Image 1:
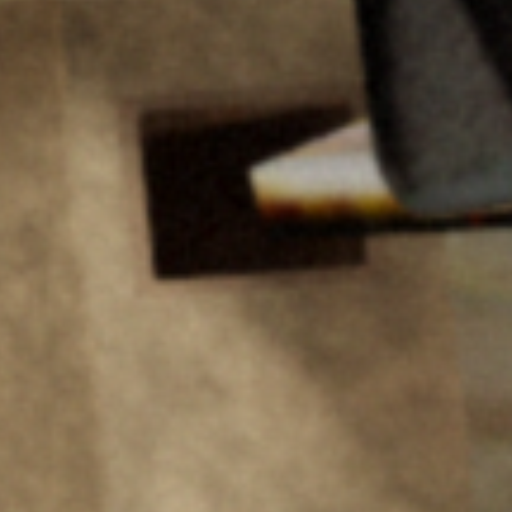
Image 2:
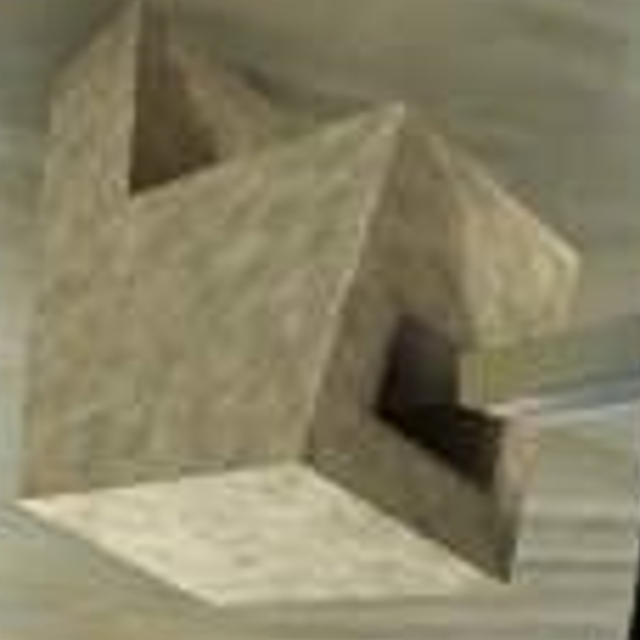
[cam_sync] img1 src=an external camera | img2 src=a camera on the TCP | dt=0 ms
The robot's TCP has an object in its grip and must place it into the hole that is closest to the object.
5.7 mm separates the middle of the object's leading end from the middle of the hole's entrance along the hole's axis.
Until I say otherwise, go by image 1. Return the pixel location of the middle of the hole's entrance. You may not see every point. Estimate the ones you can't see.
[253, 188]
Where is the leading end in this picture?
[313, 179]
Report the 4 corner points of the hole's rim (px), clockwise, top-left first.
[136, 110], [350, 97], [368, 265], [154, 281]
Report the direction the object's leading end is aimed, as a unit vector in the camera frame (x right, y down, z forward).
[-0.62, 0.03, 0.78]
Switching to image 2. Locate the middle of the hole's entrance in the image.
[445, 402]
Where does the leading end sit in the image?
[495, 392]
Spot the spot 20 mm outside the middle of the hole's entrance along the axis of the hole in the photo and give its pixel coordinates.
[636, 371]
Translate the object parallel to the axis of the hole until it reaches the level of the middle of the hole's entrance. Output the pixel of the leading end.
[444, 401]
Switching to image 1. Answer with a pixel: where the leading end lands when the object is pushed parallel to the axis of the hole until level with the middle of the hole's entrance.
[255, 189]
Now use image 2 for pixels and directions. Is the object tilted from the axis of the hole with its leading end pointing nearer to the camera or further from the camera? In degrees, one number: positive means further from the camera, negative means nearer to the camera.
-3
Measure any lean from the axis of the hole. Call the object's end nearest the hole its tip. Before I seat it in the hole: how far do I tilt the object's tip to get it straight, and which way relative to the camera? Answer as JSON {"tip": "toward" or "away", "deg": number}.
{"tip": "away", "deg": 3}
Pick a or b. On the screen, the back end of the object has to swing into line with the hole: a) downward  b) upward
a
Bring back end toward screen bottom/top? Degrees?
Toward screen bottom, 2°
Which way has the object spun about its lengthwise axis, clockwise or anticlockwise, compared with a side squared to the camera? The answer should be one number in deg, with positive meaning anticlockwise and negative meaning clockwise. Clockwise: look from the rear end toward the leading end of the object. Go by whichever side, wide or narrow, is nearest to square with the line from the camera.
-19
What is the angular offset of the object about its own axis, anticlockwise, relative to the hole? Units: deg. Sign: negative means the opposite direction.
16
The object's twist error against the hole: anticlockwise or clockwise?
The twist error is anticlockwise.
